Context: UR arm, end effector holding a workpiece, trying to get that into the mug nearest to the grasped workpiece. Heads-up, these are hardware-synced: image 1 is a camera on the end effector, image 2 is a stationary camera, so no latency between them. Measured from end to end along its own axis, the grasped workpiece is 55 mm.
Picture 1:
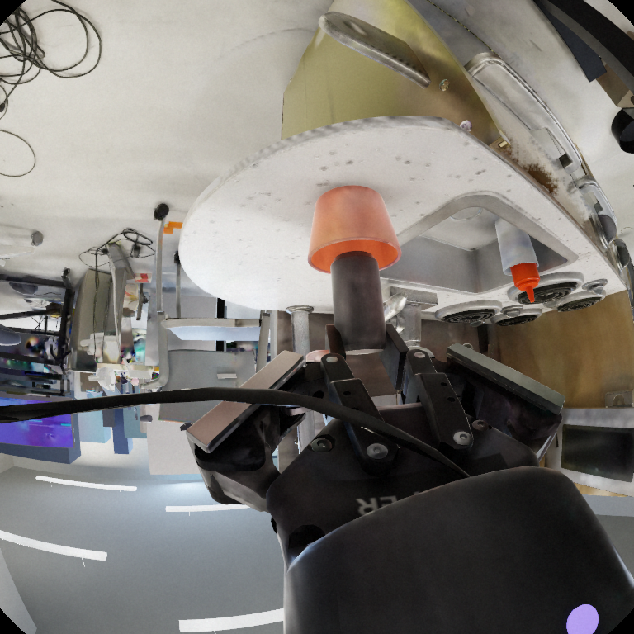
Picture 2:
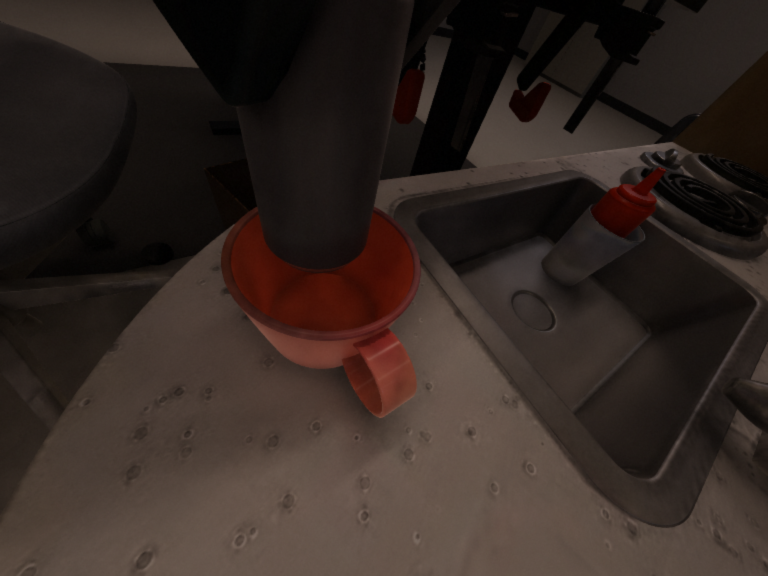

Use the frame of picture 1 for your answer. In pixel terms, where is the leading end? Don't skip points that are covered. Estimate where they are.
(353, 259)

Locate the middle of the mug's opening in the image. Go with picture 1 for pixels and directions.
(354, 259)

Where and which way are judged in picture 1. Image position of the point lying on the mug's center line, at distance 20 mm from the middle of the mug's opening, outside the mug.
(357, 291)

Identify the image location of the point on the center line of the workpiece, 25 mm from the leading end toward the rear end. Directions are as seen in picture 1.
(357, 299)

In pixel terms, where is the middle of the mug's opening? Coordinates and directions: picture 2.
(330, 250)

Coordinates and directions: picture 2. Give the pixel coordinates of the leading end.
(317, 242)

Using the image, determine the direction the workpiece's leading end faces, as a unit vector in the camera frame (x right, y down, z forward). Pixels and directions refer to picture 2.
[-0.20, 0.60, 0.77]

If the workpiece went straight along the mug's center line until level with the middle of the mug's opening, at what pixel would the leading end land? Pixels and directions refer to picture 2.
(317, 245)

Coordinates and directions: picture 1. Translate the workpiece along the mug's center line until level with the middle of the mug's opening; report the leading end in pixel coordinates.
(353, 257)

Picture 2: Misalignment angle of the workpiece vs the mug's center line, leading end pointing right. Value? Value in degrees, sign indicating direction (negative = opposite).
1

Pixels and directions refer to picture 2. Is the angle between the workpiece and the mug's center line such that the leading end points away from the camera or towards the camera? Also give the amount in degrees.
2 degrees towards

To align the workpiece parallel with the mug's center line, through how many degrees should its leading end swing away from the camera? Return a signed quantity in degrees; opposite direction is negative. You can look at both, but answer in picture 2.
2

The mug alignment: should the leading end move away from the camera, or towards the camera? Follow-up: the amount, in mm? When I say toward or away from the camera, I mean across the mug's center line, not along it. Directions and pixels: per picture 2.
1 mm towards

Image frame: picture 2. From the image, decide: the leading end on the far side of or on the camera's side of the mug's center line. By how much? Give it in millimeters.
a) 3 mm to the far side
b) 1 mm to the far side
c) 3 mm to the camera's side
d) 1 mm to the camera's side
b

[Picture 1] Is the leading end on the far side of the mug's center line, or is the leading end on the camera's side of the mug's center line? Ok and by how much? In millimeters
4 mm to the camera's side

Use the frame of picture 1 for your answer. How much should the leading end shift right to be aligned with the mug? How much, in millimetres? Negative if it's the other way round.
1
